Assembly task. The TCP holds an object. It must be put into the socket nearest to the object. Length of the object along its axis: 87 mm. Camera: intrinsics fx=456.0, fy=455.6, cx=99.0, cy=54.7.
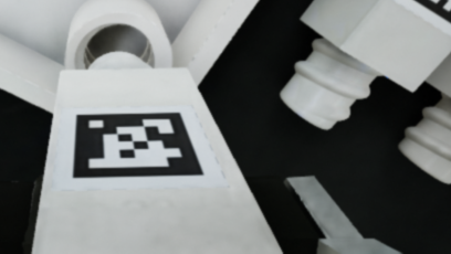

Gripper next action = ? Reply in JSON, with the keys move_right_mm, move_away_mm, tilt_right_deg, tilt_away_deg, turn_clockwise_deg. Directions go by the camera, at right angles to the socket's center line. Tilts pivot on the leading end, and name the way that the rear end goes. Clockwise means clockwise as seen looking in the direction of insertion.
{"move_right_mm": 0.0, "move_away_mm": -5.9, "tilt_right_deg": -1, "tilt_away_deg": 1, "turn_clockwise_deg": 0}
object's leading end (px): [117, 81]
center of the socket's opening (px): [115, 60]
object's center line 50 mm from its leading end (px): [132, 186]
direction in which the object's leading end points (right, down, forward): [-0.02, -0.36, 0.93]
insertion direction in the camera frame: [0.00, -0.37, 0.93]
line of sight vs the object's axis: 25°
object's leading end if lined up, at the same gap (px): [116, 63]
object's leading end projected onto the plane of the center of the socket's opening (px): [117, 78]
